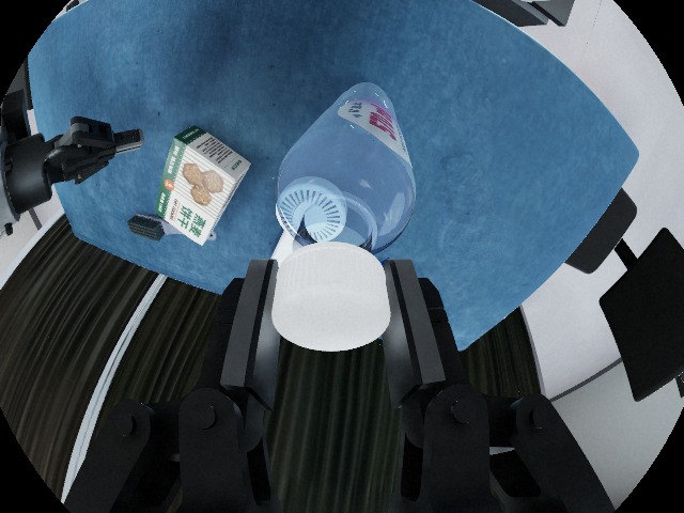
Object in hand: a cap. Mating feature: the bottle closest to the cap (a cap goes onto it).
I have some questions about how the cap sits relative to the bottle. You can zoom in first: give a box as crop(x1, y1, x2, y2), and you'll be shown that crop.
crop(250, 160, 460, 370)
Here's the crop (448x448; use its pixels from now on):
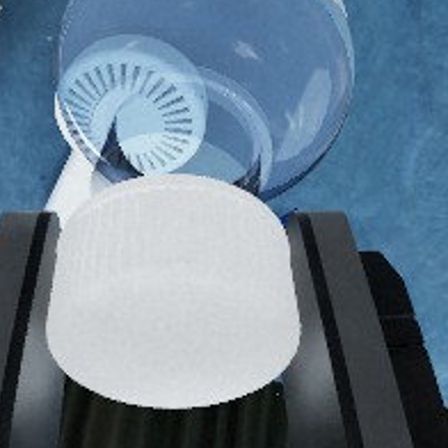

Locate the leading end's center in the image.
(173, 263)

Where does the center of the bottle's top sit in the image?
(177, 155)

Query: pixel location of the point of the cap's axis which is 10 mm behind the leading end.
(173, 322)

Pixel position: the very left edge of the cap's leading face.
(57, 250)

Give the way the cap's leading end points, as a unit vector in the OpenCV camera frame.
[-0.03, -0.68, 0.73]

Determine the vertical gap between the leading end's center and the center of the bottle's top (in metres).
0.0227

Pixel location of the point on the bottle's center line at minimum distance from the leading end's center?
(153, 258)

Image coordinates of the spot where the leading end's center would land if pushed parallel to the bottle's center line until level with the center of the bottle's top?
(194, 159)

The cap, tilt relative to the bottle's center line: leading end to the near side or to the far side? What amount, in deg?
3° to the far side

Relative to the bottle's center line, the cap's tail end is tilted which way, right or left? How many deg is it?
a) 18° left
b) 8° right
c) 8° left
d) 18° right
b

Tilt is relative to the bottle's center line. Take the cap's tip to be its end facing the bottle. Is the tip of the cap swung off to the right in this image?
No.

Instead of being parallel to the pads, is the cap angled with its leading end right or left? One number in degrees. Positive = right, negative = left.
1
